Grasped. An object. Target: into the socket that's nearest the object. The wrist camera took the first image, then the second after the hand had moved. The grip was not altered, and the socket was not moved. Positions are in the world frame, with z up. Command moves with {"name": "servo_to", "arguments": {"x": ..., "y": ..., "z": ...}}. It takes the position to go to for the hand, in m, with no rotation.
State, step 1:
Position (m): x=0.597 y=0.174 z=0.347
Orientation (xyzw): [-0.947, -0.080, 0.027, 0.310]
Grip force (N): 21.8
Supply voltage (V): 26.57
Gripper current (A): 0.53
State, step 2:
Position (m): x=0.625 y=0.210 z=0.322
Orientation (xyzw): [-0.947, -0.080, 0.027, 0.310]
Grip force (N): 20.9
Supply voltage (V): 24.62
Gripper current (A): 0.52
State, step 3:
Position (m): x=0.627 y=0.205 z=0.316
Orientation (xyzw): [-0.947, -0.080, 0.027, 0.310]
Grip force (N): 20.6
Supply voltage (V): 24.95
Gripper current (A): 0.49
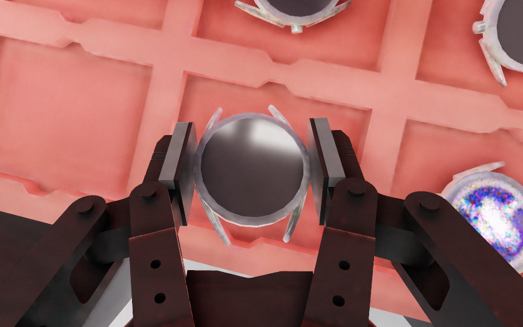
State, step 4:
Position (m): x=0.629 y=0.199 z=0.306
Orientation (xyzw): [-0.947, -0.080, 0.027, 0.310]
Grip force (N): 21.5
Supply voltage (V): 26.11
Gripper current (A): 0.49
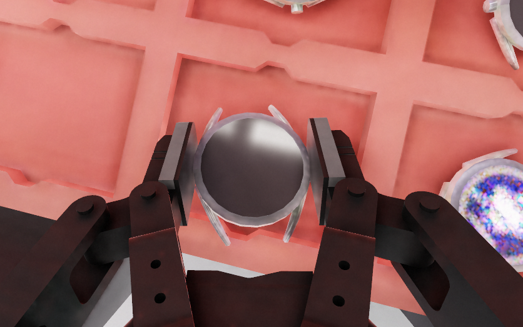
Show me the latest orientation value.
[-0.947, -0.080, 0.027, 0.310]
